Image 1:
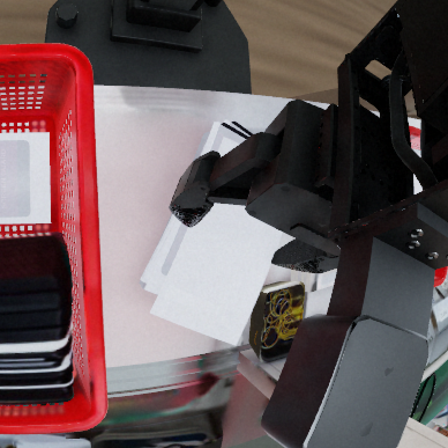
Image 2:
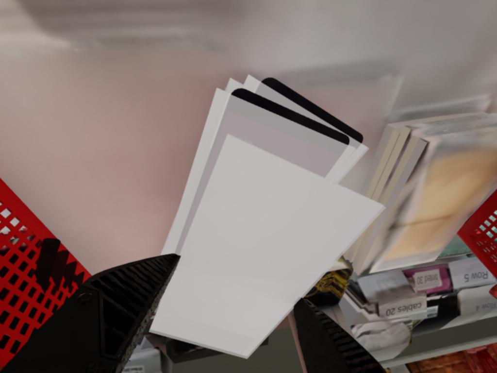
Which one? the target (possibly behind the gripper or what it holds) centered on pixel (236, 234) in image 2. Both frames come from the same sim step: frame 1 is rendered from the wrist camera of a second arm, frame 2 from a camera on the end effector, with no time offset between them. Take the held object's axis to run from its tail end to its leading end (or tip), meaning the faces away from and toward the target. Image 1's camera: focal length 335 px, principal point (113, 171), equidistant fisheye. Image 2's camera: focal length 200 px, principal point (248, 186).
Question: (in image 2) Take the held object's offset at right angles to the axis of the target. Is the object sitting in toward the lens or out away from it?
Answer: out
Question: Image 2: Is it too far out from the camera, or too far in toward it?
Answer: Too far out from the camera, 16 mm.
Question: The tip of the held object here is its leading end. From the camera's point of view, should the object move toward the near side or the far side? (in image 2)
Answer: Toward the near side.
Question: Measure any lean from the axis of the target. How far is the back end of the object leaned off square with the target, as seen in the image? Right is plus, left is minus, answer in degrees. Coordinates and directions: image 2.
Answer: -11°
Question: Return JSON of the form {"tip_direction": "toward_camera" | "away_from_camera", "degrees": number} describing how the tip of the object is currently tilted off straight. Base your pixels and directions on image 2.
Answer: {"tip_direction": "away_from_camera", "degrees": 10}
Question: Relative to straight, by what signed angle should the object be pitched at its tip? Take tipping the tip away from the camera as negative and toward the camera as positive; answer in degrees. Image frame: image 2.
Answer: +10°
